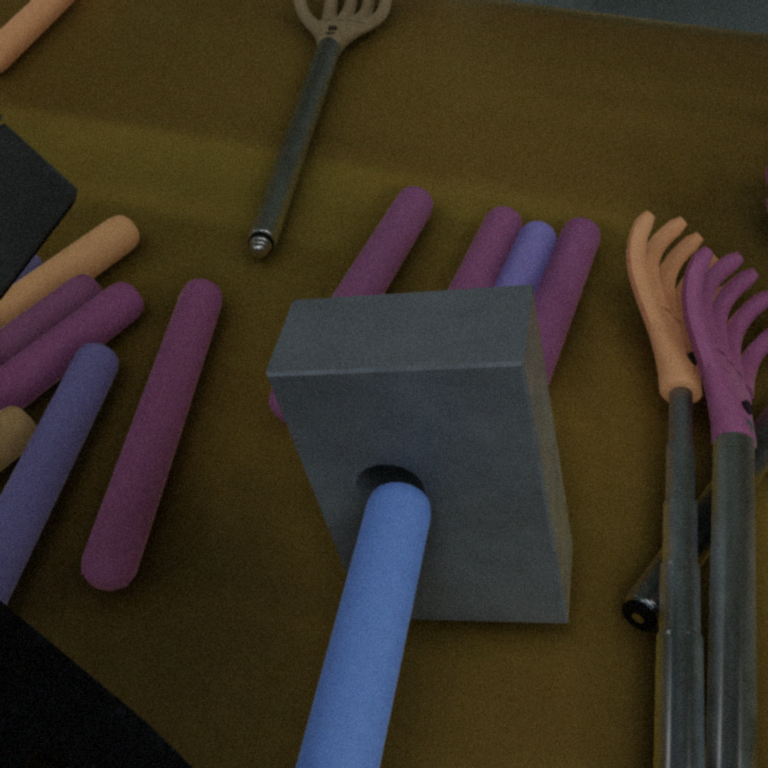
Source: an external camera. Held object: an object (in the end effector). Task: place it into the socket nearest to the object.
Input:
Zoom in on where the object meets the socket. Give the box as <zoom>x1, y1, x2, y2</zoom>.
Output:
<zoom>190, 370, 520, 700</zoom>
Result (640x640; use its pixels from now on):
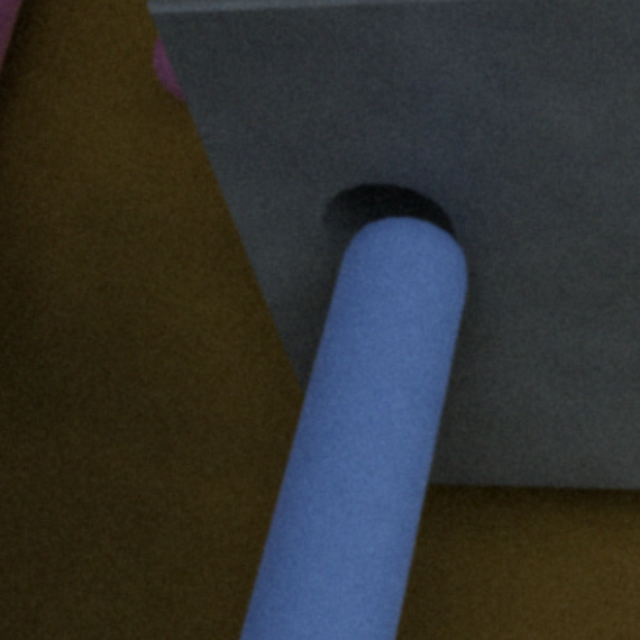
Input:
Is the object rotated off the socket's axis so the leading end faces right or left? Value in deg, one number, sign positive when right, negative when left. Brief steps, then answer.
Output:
Leading end at (409, 250)
30 mm back along its center line: (349, 503)
If it were straight, that would be at (355, 506)
The difference has a component of 6.1 px left
At about 11.13 px/mm, that's 6.1 / 11.13 = 0.5 mm
Its back end leans asin(0.5 / 30) = 1° that way, so its leading end points right
Answer: 1
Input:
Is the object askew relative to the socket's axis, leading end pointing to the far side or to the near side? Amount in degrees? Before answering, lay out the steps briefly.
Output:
Leading end at (409, 250)
30 mm back along its center line: (349, 503)
If it were straight, that would be at (355, 506)
The difference has a component of 1.4 px to the near side
At about 5.94 px/mm, that's 1.4 / 5.94 = 0.2 mm
Its back end leans asin(0.2 / 30) = 0° that way
Answer: 0°
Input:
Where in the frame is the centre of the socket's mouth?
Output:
(388, 227)
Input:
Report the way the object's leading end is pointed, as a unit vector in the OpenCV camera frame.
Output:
[0.19, -0.68, 0.71]
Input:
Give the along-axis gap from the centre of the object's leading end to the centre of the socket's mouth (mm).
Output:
2.5
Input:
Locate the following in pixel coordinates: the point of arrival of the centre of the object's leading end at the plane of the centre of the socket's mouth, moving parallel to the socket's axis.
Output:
(413, 231)
